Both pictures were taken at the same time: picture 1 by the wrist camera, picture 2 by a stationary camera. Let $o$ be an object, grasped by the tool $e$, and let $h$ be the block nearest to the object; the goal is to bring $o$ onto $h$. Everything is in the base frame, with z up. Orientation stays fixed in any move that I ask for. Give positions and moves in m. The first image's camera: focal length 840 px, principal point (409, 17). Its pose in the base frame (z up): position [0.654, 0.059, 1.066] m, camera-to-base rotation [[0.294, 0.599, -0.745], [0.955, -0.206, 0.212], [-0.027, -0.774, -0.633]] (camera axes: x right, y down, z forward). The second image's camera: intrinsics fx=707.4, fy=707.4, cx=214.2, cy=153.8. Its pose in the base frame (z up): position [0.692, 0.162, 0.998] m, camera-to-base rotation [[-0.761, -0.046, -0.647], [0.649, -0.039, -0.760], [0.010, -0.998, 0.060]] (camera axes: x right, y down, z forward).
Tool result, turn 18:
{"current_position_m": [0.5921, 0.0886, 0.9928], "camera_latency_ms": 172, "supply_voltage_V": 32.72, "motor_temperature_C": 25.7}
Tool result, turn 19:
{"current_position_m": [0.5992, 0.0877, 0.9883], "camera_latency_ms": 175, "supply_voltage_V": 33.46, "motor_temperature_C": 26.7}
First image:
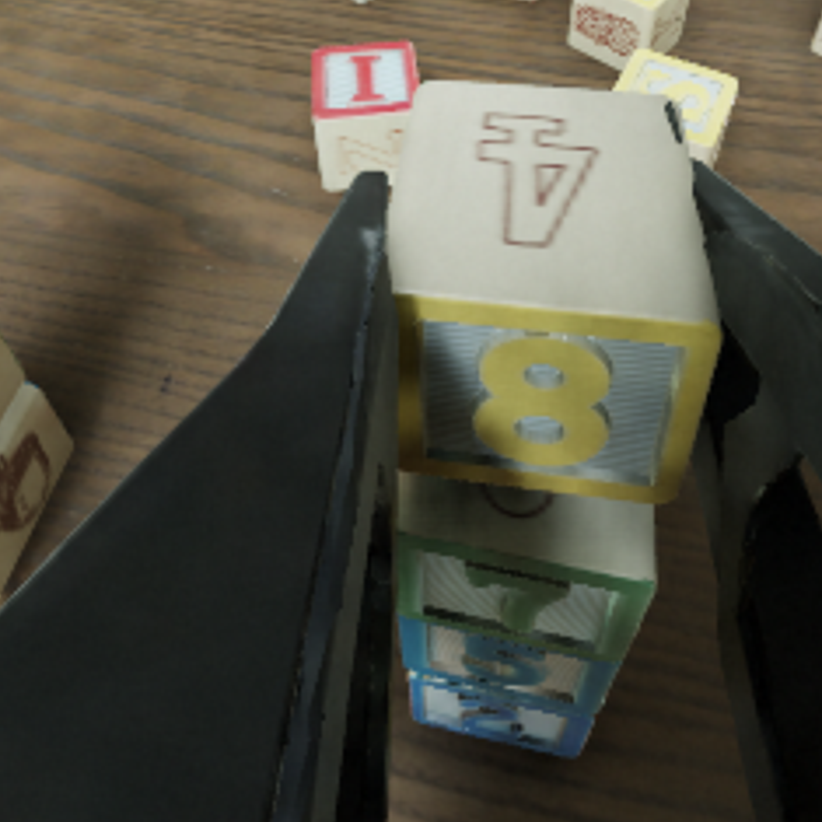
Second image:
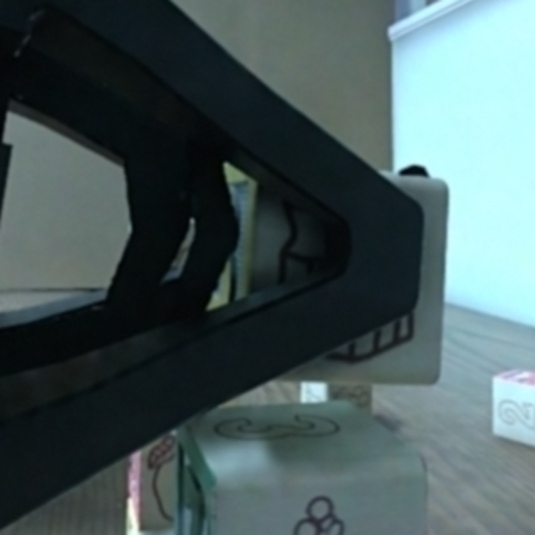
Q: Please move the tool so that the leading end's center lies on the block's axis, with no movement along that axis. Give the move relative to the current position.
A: [0.0024, -0.0005, 0.0000]
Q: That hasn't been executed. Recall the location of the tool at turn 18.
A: [0.5921, 0.0886, 0.9928]
